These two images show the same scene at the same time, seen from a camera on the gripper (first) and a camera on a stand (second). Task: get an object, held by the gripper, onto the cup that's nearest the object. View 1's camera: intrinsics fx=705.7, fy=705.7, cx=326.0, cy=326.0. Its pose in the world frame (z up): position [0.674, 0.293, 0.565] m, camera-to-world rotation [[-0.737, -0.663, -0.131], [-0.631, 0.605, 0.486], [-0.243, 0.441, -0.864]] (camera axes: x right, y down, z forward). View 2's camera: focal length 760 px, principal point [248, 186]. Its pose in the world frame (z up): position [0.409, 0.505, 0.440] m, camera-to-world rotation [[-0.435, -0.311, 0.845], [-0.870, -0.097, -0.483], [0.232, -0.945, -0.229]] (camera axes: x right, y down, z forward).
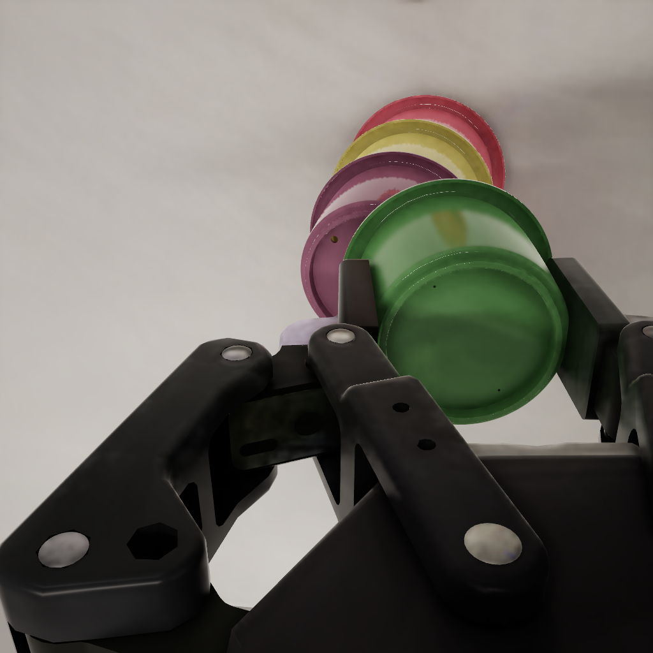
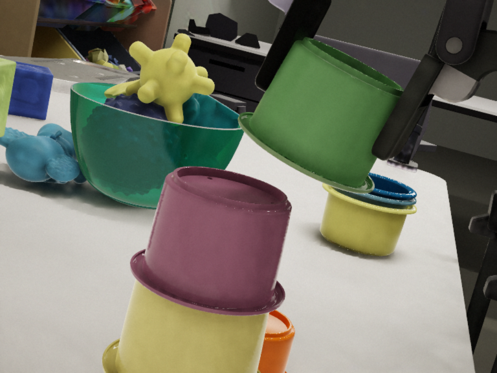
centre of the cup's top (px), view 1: [374, 281]
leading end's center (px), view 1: [444, 281]
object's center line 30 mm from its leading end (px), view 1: [465, 332]
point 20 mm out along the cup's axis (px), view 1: [360, 309]
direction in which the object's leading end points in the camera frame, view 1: [0.00, -0.44, 0.90]
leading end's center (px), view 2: [304, 155]
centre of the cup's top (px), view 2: [230, 184]
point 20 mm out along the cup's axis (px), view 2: [243, 131]
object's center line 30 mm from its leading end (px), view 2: [344, 81]
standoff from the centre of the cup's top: 16.6 mm
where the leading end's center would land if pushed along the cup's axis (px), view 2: [293, 198]
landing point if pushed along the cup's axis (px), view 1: [450, 258]
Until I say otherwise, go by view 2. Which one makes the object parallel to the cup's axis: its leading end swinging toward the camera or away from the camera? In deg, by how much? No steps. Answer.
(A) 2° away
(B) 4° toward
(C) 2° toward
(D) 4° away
B
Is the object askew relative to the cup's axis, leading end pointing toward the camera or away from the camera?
away
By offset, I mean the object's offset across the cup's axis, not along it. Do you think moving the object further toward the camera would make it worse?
No
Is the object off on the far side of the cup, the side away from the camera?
Yes
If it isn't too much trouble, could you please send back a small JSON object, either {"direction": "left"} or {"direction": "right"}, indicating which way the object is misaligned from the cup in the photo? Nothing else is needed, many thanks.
{"direction": "right"}
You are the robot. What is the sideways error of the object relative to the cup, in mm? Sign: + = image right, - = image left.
+23.3 mm
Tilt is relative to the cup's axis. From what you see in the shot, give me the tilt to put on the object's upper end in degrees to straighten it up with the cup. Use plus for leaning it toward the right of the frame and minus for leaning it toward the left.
-14°
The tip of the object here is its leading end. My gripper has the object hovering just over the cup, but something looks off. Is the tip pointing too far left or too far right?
Too far left.
